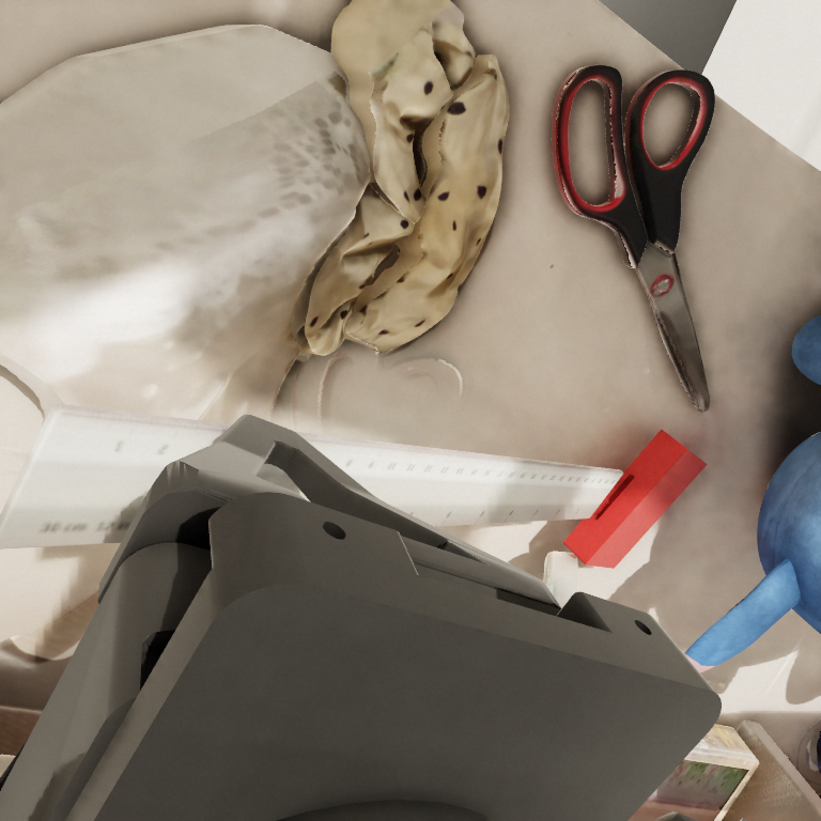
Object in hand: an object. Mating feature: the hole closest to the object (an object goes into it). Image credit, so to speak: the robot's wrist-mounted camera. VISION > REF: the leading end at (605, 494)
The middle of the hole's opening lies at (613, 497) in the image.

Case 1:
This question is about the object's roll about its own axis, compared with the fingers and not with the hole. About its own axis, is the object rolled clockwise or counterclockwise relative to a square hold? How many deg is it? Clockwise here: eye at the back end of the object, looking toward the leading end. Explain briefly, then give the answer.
Across its leading end, its midline runs from (587, 517) to (622, 471)
Square in the fingers, that would run from (587, 517) to (622, 471)
So it's rolled about 0°
=> 0°
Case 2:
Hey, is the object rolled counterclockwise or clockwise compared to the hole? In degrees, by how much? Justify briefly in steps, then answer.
Across its leading end, its midline runs from (587, 517) to (622, 471)
Matched to the hole, that would run from (587, 516) to (623, 471)
So it's rolled about 2° counterclockwise
=> Counterclockwise, 2°
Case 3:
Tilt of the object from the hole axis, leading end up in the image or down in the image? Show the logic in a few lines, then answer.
Leading end at (605, 494)
50 mm back along its center line: (570, 493)
If it were straight, that would be at (571, 481)
The difference has a component of 11.6 px down in the image
At about 2.02 px/mm, that's 11.6 / 2.02 = 5.7 mm
Its back end leans asin(5.7 / 50) = 7° that way, so its leading end points up in the image
=> Up
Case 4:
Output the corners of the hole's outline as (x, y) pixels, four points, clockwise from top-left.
(630, 473), (635, 477), (596, 520), (592, 516)
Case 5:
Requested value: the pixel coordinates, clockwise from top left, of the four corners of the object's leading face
(621, 469), (624, 472), (589, 519), (586, 516)
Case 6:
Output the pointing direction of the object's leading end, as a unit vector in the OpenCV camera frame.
[0.58, 0.11, 0.81]
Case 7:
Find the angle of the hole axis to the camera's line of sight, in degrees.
19°
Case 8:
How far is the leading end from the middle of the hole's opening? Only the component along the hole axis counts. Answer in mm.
21.0 mm
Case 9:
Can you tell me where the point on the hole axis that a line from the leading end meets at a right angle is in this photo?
(601, 492)
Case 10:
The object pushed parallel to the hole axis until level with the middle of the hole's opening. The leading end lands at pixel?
(617, 499)
